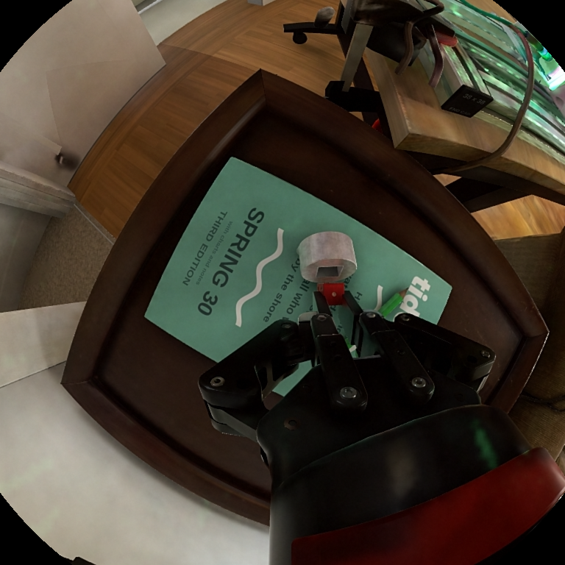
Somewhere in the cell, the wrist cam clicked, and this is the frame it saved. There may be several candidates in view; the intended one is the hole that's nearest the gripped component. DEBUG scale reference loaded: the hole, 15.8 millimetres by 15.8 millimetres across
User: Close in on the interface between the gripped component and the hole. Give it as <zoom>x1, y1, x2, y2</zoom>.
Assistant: <zoom>290, 240, 390, 340</zoom>
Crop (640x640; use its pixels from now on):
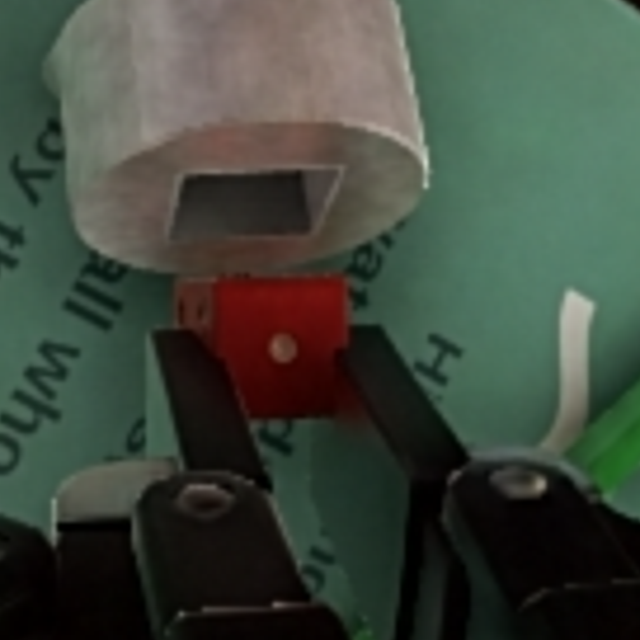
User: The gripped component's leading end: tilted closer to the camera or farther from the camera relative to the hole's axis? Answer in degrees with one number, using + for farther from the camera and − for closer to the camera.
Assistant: -21
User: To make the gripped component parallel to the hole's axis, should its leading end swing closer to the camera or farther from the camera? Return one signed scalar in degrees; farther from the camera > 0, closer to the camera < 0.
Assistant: 21
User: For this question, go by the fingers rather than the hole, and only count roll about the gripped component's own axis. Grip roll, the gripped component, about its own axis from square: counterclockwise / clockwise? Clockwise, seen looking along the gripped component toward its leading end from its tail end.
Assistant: Clockwise
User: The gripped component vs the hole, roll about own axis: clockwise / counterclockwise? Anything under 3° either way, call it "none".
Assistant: Clockwise
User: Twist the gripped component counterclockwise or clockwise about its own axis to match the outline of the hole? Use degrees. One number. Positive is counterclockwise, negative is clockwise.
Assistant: 10
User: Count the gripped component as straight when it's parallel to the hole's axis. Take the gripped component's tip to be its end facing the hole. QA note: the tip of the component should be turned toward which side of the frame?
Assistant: Left
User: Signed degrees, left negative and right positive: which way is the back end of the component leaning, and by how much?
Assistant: -5°
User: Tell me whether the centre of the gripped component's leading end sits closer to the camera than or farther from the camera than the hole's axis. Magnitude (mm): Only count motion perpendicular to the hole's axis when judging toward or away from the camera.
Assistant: Farther, 9.0 mm
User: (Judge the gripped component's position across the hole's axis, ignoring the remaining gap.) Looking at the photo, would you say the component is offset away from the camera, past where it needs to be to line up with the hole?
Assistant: Yes
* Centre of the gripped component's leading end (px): (257, 277)
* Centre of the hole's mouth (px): (251, 205)
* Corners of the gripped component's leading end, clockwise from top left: (172, 280), (214, 278), (348, 273), (296, 276)
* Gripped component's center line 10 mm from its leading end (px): (260, 370)
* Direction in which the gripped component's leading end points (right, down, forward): [-0.03, -1.00, 0.01]
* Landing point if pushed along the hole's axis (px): (253, 240)
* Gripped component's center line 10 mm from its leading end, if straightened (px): (268, 365)
